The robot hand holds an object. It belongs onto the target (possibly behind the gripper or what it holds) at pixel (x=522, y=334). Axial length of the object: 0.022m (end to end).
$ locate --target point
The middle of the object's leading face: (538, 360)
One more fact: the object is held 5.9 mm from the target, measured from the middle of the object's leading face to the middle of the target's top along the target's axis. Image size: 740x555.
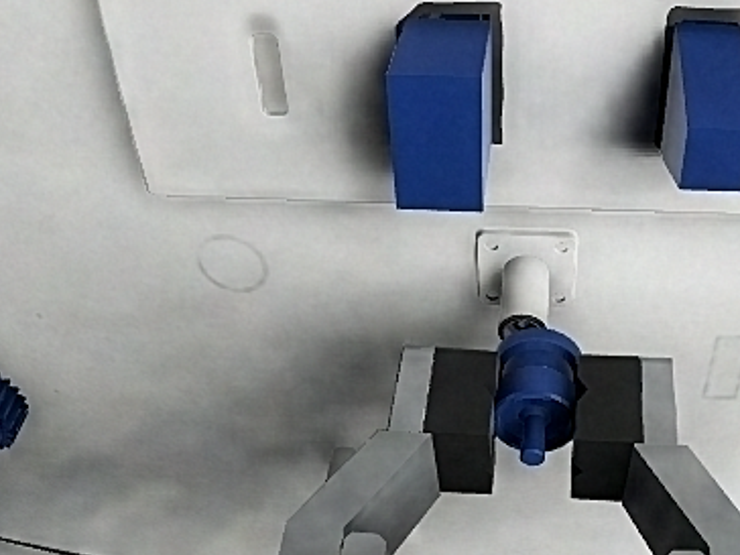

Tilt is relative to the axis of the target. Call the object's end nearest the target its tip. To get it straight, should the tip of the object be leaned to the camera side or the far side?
Lean it 7° to the camera side.
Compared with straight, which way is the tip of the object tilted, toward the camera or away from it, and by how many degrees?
Away from the camera, 7°
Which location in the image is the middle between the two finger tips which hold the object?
(537, 368)
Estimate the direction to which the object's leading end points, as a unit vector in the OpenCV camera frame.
[0.04, -0.51, 0.86]
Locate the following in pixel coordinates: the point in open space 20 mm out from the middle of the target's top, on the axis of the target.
(517, 428)
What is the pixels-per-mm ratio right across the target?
5.9
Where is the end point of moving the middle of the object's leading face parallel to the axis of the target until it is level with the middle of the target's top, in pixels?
(539, 334)
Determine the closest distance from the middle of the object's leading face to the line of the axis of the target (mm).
2.9
